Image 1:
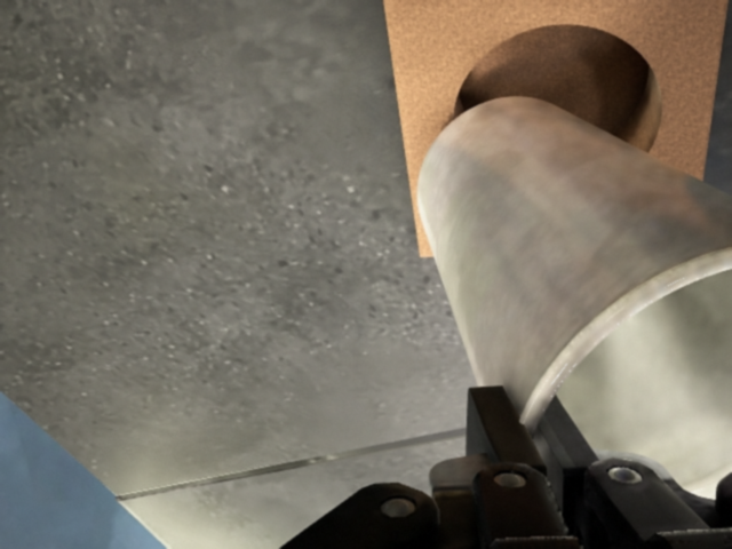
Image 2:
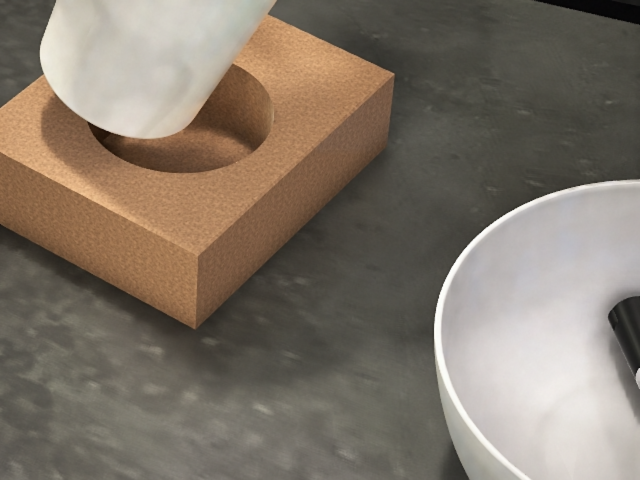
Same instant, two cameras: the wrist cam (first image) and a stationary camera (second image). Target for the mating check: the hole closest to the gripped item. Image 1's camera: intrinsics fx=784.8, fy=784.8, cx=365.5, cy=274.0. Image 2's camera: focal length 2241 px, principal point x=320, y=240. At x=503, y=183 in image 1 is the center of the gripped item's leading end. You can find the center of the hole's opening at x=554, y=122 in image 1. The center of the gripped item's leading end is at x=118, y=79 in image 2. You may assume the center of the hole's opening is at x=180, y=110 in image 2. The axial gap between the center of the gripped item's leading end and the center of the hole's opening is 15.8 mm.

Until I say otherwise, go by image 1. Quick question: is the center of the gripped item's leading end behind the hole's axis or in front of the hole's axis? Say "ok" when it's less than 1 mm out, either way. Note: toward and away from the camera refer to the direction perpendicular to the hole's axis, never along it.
Behind
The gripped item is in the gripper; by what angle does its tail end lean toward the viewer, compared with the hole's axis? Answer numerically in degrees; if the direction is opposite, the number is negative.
+11
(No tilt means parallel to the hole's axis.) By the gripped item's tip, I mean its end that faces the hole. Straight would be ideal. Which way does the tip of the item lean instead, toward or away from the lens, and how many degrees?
Away from the lens, 11°
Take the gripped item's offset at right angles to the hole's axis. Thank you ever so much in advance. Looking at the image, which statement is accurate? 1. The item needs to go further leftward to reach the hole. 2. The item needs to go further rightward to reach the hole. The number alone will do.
2
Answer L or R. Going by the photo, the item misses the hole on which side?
L
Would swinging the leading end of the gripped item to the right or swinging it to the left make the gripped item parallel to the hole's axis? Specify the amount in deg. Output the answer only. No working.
18 deg right
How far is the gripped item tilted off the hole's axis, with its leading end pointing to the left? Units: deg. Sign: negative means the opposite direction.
+18
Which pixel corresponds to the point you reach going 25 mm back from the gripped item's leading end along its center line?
x=526, y=210
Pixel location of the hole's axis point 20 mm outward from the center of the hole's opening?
x=557, y=151
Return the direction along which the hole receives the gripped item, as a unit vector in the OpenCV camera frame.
[0.13, -0.65, 0.75]
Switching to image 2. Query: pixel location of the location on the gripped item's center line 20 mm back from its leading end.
x=137, y=42
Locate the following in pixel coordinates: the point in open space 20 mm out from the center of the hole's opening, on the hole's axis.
x=181, y=70
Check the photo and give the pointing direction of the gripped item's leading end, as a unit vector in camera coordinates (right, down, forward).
[-0.42, 0.64, 0.64]
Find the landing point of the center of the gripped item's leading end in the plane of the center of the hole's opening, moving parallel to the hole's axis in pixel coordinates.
x=118, y=110
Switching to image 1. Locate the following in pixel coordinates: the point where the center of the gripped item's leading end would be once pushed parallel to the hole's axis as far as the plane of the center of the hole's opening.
x=503, y=159
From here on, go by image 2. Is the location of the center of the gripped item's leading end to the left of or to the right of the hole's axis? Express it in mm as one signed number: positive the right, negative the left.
-24.1
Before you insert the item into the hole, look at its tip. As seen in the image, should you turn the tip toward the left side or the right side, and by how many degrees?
The right side, 21 degrees
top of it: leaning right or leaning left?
right
